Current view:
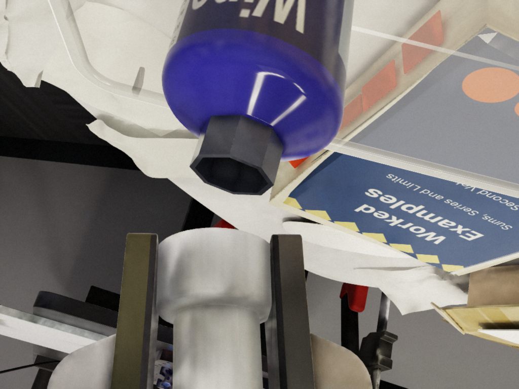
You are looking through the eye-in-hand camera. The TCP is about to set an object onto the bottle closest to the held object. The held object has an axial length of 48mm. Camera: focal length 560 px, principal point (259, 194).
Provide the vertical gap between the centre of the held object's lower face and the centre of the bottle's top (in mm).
22.4
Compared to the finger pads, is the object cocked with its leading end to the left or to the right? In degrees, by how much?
0°
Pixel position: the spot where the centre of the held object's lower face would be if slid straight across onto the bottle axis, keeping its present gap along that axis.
(207, 254)
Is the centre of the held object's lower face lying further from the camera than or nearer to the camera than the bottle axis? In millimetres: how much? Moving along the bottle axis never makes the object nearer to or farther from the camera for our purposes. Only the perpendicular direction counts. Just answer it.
3.5 mm nearer
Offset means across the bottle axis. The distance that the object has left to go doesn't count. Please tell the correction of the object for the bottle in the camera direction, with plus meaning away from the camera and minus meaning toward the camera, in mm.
+3.5 mm
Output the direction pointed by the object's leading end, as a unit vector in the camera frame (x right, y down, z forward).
[-0.02, -0.87, 0.50]
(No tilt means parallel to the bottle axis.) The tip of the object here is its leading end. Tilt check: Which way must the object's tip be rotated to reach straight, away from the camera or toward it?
The tip must be rotated 8° toward the camera.
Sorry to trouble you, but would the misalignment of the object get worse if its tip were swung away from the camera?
Yes
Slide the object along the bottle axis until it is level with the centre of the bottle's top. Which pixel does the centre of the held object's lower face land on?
(238, 172)
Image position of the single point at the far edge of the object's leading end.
(210, 274)
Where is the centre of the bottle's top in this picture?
(231, 175)
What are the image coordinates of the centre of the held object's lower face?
(215, 252)
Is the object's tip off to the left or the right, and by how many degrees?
The left, 14°
